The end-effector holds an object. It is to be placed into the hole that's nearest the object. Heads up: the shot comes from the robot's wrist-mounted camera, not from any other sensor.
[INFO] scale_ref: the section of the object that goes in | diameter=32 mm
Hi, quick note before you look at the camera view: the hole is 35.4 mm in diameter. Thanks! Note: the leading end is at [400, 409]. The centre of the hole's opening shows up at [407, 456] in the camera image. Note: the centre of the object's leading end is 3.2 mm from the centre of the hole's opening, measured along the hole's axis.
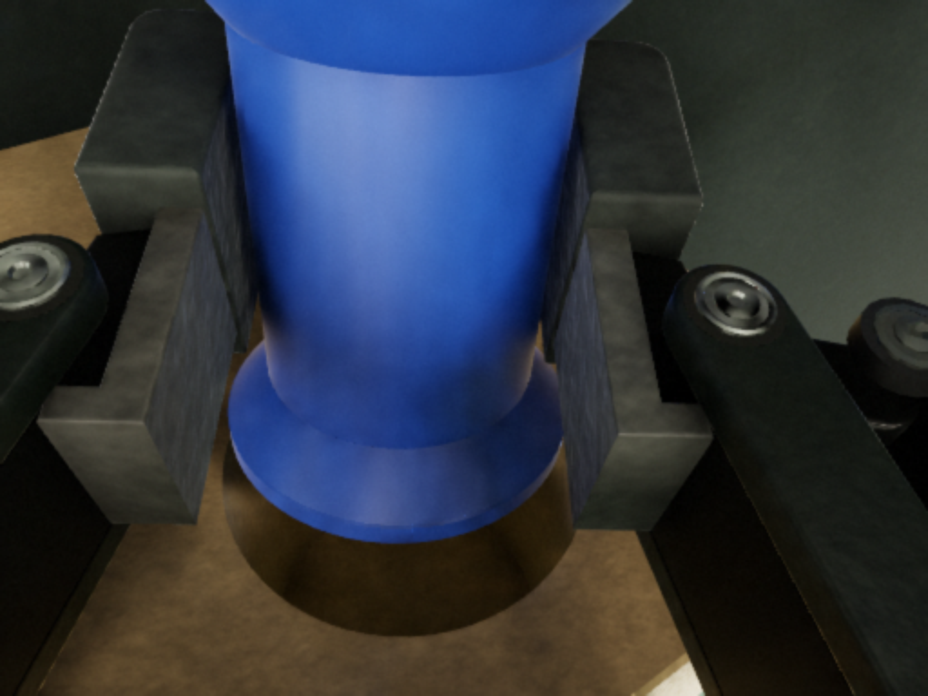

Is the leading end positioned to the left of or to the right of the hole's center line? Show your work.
Leading end at [400, 409], hole at [407, 456]
Gap along the axis ≈ 3.2 mm
Pushed straight in, it lands at [400, 428]
Its miss has a component of 7.0 px left
Scale that way ≈ 10.05 px/mm
Offset = 7.0 / 10.05 = 0.7 mm
=> Left
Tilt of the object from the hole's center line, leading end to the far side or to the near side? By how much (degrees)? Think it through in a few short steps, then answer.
If it were straight, the object would be seen about 37° from end-on
It's seen about 46° from end-on
Its tail end leans 46 - 37 = 9° to the far side, so its leading end points to the near side
=> 9° to the near side
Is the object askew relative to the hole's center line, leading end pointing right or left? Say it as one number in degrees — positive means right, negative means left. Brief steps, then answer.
Leading end at [400, 409]
30 mm back along its center line: [407, 112]
If it were straight, that would be at [397, 145]
The difference has a component of 10.4 px right
At about 14.2 px/mm, that's 10.4 / 14.2 = 0.7 mm
Its tail end leans asin(0.7 / 30) = 1° that way, so its leading end points left
=> -1
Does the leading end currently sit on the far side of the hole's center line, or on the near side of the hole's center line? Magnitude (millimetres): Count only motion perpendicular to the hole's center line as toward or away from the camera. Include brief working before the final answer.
Leading end at [400, 409], hole at [407, 456]
Gap along the axis ≈ 3.2 mm
Pushed straight in, it lands at [400, 428]
Its miss has a component of 28.4 px to the far side
Scale that way ≈ 8.34 px/mm
Offset = 28.4 / 8.34 = 3.4 mm
=> 3.4 mm to the far side
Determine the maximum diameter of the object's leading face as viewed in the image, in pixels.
331
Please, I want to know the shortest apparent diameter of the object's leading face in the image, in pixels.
233
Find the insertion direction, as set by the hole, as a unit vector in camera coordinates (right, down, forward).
[-0.06, 0.66, 0.75]
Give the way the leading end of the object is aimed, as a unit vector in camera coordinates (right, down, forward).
[-0.07, 0.77, 0.63]
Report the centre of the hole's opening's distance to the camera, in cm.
7.5 cm
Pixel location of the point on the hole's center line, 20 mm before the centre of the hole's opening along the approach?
[407, 315]
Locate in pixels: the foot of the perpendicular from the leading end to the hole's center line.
[407, 437]
